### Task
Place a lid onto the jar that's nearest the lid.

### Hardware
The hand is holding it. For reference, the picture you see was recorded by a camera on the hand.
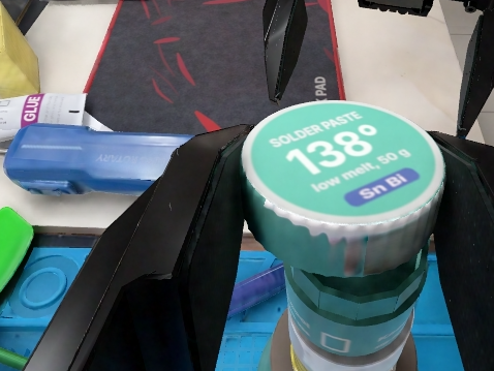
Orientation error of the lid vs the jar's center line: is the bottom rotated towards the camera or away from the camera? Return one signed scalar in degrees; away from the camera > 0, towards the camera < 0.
-12
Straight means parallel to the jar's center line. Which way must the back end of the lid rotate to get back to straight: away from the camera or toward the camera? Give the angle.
Toward the camera, 12°
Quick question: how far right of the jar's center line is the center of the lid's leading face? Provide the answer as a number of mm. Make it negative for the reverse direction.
-5
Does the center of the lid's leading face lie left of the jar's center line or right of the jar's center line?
left
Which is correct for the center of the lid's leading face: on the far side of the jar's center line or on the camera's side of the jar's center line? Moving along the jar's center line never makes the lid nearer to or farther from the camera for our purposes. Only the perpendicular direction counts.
camera's side
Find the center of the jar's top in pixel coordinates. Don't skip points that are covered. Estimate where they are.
(358, 233)
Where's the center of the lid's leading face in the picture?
(338, 200)
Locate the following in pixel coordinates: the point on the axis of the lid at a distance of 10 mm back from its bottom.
(342, 160)
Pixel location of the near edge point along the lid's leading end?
(325, 277)
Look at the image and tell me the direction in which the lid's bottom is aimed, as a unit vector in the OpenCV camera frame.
[-0.04, 0.83, 0.56]
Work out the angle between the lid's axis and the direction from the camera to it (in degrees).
47
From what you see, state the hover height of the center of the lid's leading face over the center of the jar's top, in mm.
16
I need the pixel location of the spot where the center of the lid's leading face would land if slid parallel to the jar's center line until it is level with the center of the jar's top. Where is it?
(334, 241)
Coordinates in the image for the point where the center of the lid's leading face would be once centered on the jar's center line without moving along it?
(365, 191)
